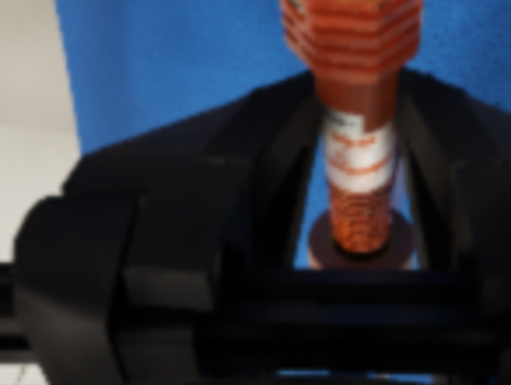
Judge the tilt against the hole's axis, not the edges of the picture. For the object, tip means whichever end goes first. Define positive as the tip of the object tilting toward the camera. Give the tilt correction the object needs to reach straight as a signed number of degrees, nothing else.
17
